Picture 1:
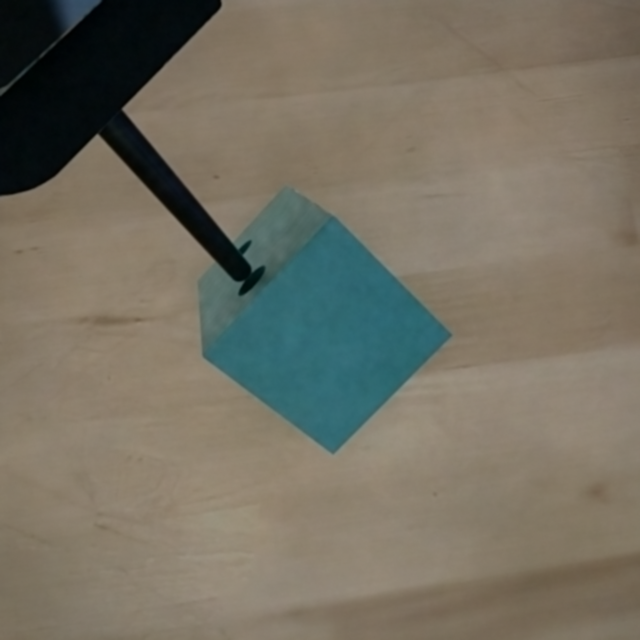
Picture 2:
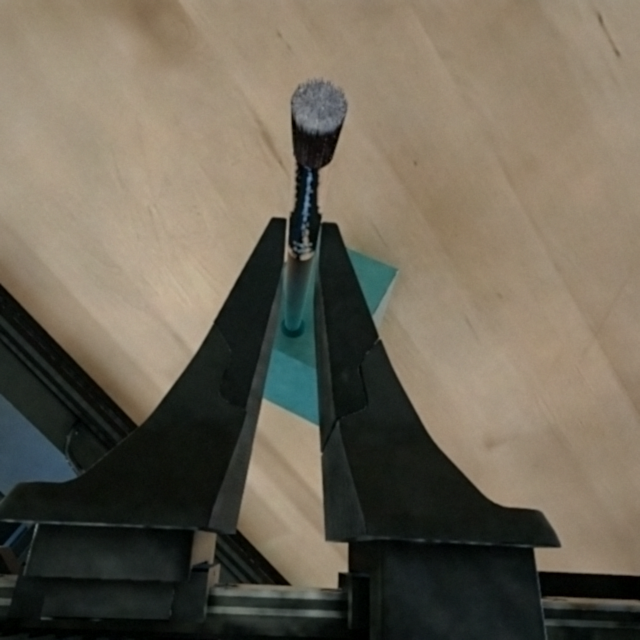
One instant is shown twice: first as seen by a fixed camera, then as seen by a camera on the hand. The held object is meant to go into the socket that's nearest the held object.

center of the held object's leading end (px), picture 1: [244, 275]
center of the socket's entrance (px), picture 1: [251, 280]
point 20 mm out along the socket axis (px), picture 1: [196, 232]
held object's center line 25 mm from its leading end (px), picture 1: [188, 211]
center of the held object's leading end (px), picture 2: [292, 324]
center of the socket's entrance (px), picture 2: [293, 327]
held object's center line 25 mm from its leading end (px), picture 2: [294, 307]
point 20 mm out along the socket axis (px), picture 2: [295, 298]
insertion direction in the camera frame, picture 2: [-0.09, 0.59, 0.80]
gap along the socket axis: 2.6 mm
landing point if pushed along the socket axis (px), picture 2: [292, 327]
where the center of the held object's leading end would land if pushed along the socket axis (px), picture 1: [251, 281]
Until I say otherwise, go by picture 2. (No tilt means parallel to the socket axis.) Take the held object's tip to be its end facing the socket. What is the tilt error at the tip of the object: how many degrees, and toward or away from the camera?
21° away from the camera
